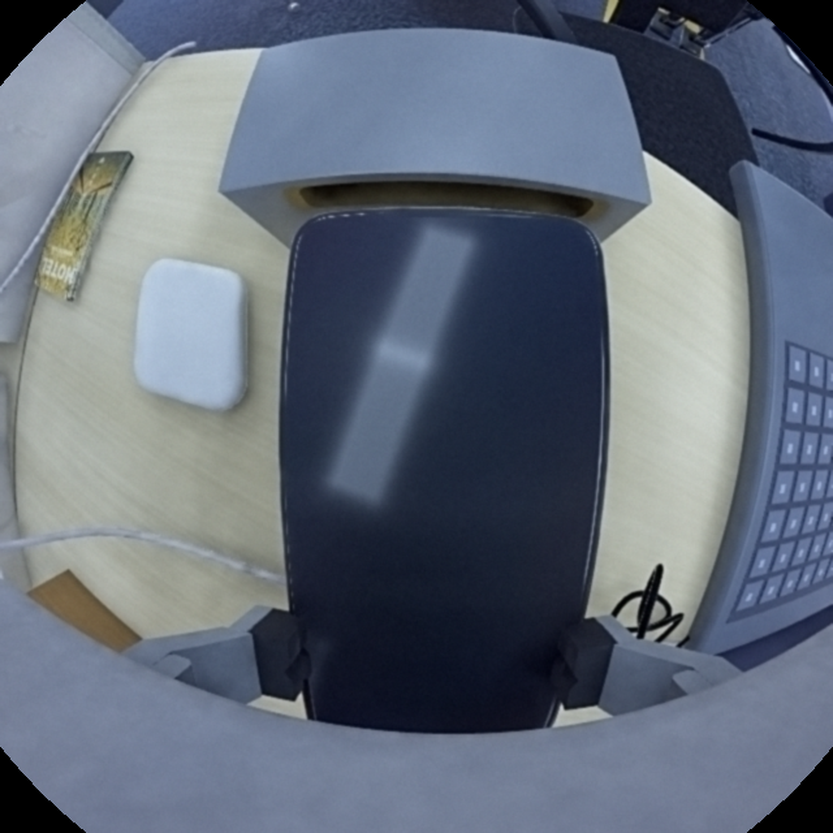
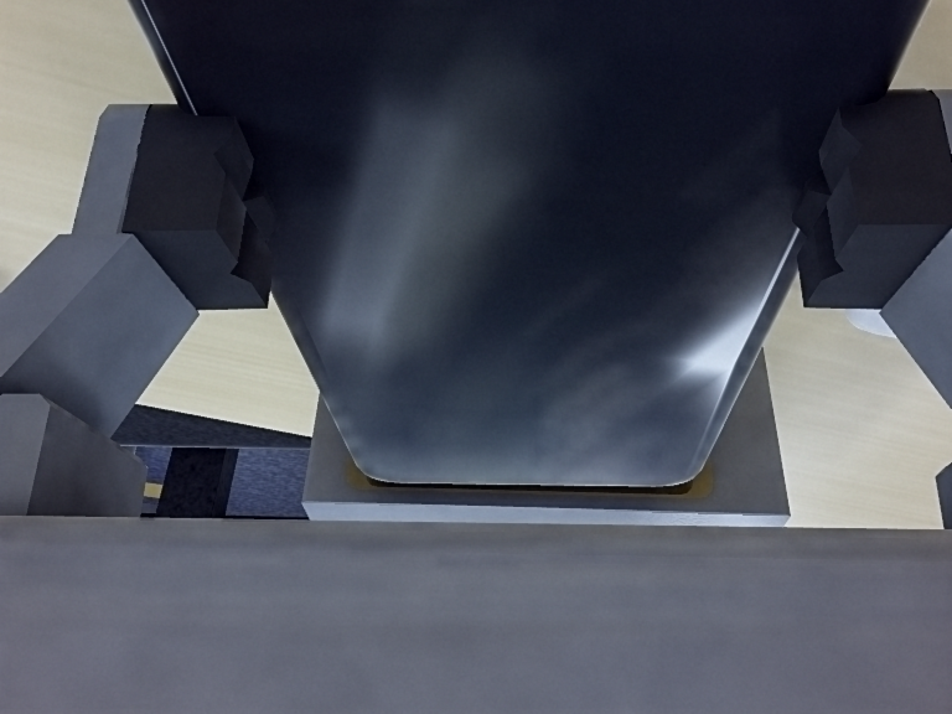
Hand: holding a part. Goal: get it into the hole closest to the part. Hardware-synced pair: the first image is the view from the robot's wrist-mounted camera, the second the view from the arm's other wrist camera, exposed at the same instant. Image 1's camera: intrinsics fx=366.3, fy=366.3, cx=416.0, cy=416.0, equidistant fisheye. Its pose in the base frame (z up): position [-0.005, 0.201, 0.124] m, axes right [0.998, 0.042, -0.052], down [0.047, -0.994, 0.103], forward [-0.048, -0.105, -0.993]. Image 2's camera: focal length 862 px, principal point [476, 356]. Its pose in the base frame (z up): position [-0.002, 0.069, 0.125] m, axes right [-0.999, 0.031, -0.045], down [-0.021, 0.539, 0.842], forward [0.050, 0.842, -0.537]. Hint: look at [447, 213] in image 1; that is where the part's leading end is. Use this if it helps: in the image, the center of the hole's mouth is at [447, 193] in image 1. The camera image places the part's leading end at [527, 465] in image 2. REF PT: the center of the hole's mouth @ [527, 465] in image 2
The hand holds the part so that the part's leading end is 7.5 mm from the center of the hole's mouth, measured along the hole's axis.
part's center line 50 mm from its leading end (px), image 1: [445, 431]
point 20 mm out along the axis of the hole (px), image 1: [445, 267]
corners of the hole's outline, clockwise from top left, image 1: [294, 188], [598, 200], [581, 219], [310, 208]
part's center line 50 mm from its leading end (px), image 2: [525, 357]
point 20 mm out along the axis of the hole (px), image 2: [529, 424]
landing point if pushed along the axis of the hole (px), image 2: [527, 480]
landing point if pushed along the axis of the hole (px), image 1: [447, 186]

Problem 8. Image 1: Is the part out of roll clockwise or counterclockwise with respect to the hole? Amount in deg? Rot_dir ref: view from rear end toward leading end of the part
0°

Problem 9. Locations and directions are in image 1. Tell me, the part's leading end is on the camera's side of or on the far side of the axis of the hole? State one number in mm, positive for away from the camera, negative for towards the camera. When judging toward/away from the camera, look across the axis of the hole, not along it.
-4

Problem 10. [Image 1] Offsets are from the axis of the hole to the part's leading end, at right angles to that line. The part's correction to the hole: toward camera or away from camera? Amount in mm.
Away from camera, 4 mm.

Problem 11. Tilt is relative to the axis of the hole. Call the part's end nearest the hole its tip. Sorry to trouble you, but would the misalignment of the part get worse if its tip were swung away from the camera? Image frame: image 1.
Yes

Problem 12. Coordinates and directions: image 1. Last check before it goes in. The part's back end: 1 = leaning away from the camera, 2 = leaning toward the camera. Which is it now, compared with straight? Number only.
2

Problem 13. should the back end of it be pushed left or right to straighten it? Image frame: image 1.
left

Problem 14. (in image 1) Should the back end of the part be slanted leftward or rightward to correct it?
It should be slanted leftward.

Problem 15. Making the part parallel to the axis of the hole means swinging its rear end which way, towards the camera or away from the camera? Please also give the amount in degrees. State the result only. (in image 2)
away, 5°

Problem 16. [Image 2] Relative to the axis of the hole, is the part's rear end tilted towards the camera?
yes
